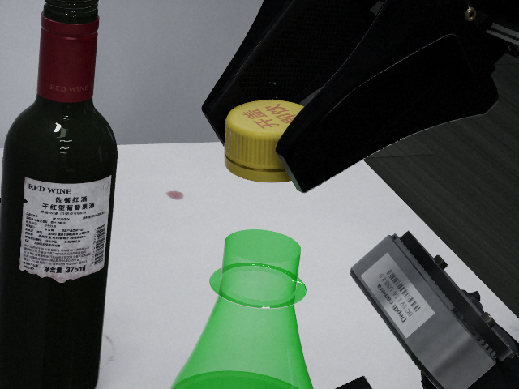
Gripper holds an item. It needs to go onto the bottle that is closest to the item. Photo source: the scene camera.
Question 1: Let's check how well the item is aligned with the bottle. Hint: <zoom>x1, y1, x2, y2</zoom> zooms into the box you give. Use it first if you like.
<zoom>140, 100, 400, 360</zoom>
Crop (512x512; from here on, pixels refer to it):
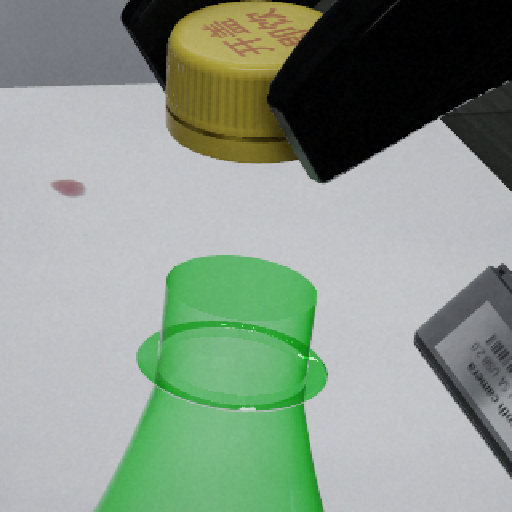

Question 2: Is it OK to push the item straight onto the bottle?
Not yet. Tilt the item's upper end 5.3° right and 3.6° away from the camera, pivoting on its bottom. Shift the item 0.7 mm right. Then push it straight on.
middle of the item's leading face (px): (256, 123)
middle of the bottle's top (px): (241, 287)
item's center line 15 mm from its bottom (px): (258, 42)
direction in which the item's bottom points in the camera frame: [-0.01, 0.90, 0.44]
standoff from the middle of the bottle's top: 30.2 mm
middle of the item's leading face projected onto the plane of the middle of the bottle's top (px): (237, 286)
